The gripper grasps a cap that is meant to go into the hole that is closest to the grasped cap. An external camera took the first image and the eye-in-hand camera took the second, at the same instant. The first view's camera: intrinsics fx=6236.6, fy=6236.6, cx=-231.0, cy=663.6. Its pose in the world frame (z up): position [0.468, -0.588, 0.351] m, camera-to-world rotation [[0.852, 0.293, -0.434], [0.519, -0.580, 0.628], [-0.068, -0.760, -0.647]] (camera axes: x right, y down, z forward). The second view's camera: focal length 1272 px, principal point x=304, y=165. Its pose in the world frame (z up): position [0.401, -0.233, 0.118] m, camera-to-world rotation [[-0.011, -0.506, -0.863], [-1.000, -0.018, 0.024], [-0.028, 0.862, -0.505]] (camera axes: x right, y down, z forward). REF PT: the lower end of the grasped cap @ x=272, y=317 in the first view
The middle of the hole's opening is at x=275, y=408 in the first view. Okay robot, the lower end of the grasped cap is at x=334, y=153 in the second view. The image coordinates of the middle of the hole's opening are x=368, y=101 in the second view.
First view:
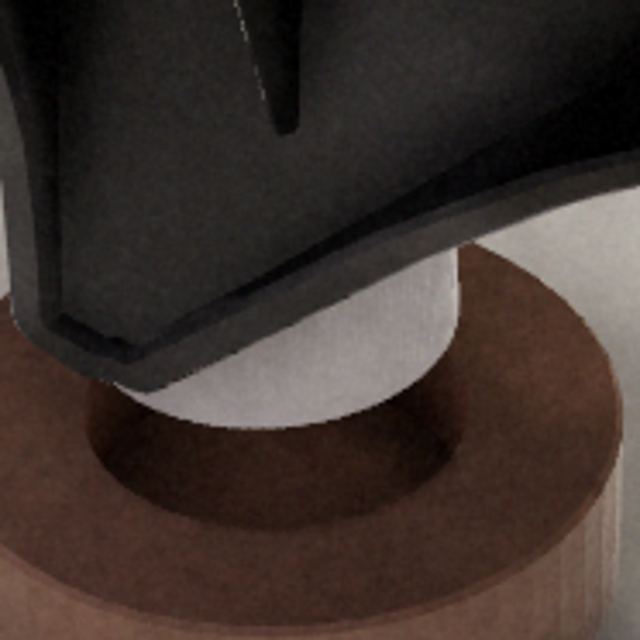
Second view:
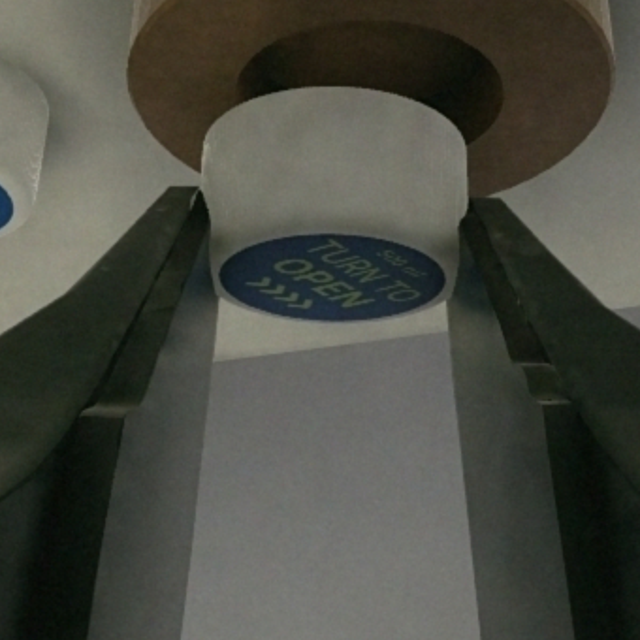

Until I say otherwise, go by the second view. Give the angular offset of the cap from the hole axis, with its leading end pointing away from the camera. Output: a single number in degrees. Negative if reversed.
-2.8
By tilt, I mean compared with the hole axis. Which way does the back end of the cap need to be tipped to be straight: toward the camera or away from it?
The back end needs to be tipped toward the camera.
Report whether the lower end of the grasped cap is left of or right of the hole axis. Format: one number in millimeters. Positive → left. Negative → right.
+3.9
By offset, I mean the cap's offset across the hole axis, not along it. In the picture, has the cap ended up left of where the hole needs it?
Yes
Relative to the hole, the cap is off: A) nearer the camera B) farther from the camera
B
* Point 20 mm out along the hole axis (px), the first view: x=271, y=209
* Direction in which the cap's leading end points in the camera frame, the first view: [0.11, 0.77, 0.63]
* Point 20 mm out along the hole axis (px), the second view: x=368, y=255
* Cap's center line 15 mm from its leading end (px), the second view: x=332, y=273
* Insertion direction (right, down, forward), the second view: [0.03, -0.86, 0.51]
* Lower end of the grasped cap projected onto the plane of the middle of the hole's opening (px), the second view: x=335, y=110
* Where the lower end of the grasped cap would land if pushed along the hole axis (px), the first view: x=273, y=374
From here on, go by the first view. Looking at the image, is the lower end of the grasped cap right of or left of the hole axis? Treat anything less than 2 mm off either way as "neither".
neither
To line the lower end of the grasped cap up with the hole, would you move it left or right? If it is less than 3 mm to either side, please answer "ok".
ok
